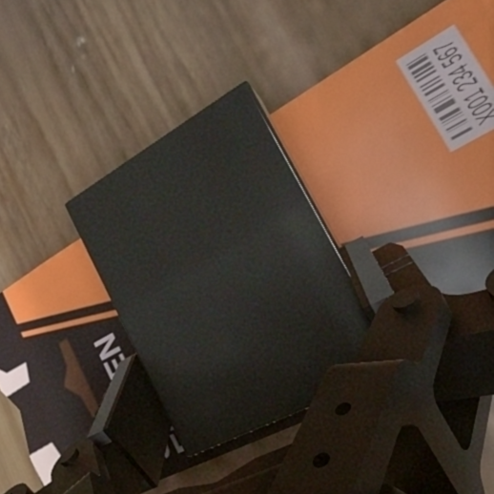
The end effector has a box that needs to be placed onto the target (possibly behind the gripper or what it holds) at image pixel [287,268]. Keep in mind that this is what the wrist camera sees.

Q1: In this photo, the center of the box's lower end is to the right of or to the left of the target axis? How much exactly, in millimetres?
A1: Left, 17.0 mm
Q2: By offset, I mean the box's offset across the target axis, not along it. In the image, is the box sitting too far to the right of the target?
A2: No
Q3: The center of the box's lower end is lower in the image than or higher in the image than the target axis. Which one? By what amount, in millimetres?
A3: Lower, 1.9 mm
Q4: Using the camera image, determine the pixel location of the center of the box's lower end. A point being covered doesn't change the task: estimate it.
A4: (232, 273)
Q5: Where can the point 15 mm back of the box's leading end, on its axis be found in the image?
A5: (218, 276)
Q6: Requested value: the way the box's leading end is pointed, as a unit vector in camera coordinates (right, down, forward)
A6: [0.34, -0.06, 0.94]
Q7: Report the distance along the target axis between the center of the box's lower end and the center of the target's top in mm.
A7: Can't tell exactly when looking along the axis: about 0 to 6 mm. A look from the side would settle it.
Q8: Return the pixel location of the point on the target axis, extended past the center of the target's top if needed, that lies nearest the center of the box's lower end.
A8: (285, 268)
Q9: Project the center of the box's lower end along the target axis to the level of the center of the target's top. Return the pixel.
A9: (235, 273)
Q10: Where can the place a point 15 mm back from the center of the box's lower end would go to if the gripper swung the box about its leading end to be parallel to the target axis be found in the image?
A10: (218, 275)
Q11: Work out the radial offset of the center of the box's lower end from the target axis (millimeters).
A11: 17.1 mm
